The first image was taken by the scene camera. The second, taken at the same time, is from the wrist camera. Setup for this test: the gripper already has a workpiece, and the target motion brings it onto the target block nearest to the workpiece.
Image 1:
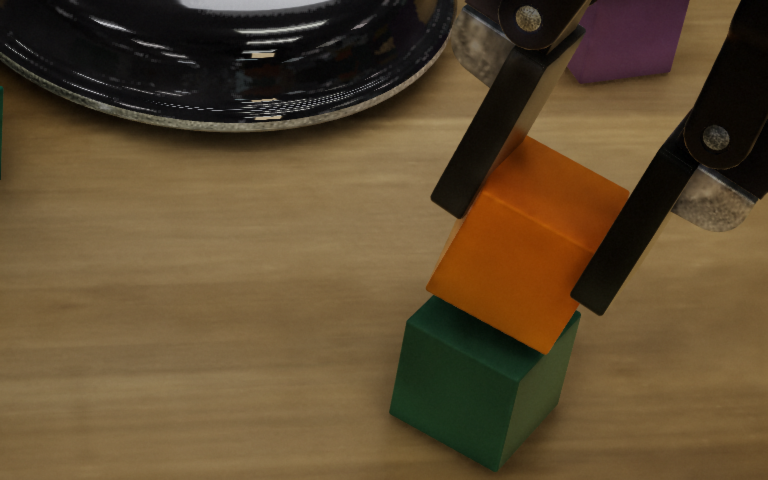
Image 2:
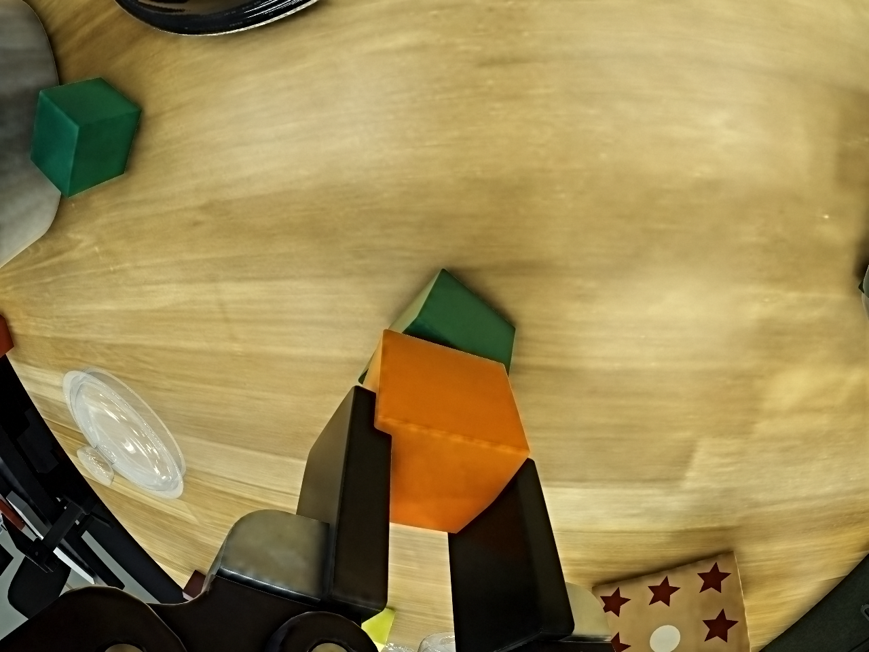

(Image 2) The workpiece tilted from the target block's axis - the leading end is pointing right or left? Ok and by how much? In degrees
Left, 15 degrees
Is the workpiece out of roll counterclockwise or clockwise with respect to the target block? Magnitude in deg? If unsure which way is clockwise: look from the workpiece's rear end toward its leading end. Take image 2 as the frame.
Counterclockwise, 16 degrees
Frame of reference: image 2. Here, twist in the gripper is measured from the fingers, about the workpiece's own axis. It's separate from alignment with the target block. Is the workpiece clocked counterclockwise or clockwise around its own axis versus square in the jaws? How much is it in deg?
Counterclockwise, 11 degrees
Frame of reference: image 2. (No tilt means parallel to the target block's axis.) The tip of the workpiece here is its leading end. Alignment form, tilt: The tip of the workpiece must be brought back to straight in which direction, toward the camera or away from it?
The tip must be brought back 6° toward the camera.
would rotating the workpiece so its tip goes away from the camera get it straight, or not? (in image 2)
no
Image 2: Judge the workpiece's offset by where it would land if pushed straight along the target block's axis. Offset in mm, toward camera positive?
2.2 mm
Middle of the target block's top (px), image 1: (495,316)
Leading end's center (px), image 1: (499,288)
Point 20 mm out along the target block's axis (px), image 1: (512,237)
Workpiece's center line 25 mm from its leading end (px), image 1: (557,192)
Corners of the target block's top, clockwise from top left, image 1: (404,320), (472,254), (583,312), (518,381)
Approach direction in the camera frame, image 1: [-0.14, 0.76, 0.64]
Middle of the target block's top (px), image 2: (428,386)
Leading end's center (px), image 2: (423,393)
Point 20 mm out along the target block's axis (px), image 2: (404,450)
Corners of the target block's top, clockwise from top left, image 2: (417,316), (508,389), (438,441), (355,381)
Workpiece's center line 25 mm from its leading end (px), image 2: (429,485)
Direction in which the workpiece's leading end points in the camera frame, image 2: [-0.06, -0.52, 0.85]
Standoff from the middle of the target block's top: 5.3 mm
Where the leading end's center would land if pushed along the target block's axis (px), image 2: (429,378)
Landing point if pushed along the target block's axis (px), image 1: (494,308)
